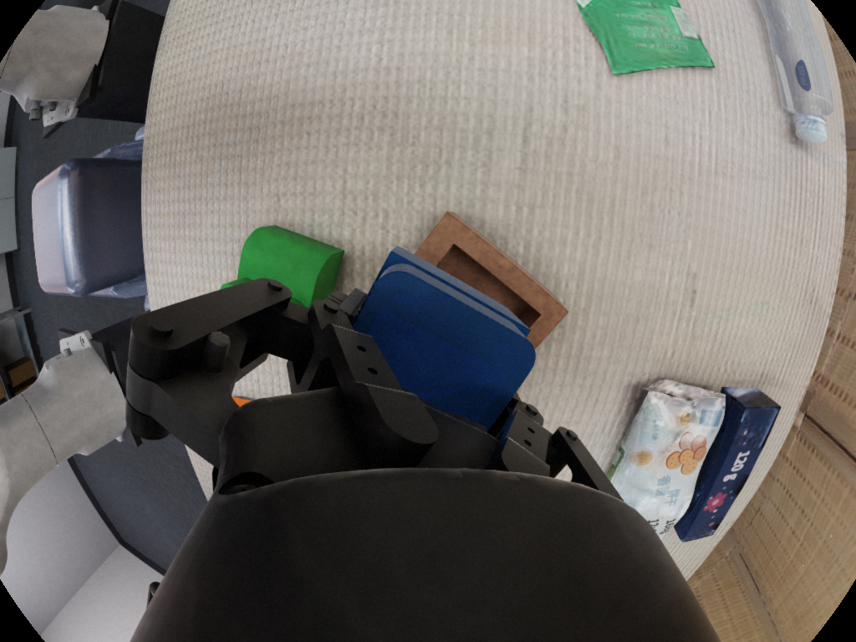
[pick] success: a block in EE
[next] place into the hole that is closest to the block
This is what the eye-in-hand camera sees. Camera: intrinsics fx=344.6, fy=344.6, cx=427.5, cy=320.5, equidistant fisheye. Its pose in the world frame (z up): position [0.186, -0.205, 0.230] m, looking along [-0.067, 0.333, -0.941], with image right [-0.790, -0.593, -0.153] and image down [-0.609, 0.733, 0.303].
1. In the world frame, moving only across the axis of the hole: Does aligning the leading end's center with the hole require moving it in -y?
yes
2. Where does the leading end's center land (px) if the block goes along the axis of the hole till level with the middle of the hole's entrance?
(431, 313)
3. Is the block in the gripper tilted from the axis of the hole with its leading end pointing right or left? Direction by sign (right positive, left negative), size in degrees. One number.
-9.5
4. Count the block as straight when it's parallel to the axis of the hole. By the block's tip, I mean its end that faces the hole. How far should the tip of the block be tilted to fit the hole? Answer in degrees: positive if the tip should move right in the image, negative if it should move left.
+9.5°
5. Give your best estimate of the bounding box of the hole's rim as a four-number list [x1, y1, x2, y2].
[388, 243, 541, 390]
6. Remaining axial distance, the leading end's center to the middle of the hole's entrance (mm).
32 mm
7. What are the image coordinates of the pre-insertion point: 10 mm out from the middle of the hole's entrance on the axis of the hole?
(462, 327)
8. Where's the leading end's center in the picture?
(422, 331)
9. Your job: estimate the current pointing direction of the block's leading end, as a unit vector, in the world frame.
[0.13, 0.14, -0.98]
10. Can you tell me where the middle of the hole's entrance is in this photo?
(463, 321)
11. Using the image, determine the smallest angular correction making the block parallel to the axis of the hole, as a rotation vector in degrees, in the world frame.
[-8, 7, 0]
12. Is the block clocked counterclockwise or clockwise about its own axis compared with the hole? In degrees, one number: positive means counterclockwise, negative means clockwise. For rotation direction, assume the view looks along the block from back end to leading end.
7.5
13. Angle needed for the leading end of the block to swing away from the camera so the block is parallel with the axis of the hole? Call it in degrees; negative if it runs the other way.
-5.0
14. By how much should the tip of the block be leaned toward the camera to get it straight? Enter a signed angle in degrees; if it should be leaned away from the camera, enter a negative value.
5.0°
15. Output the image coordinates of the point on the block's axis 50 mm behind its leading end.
(424, 373)
